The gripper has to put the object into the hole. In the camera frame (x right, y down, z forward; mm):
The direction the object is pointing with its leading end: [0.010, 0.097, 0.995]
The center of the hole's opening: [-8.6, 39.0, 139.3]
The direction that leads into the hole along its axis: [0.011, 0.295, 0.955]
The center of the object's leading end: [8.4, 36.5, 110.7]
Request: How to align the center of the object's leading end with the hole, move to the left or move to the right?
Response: left

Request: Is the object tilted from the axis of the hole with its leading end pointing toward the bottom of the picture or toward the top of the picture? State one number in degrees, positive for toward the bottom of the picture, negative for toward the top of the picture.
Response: -12

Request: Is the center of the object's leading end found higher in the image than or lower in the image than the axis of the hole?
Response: lower
